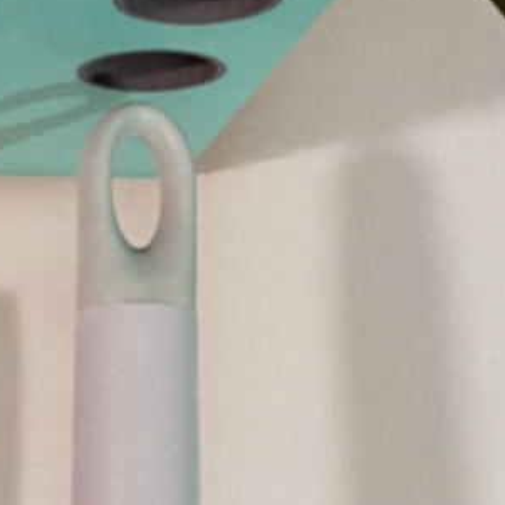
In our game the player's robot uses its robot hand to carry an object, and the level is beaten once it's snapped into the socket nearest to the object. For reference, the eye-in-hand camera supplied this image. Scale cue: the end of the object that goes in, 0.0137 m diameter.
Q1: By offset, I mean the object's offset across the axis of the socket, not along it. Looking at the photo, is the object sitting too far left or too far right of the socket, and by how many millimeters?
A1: Too far left, 1.8 mm
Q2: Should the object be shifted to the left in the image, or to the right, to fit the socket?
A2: It should be shifted to the right.
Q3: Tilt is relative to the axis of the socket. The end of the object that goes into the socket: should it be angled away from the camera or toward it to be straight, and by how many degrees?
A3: Toward the camera, 3.7°
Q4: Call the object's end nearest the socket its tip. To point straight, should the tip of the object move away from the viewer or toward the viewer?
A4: toward
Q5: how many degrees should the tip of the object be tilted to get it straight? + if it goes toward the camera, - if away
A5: +3.7°
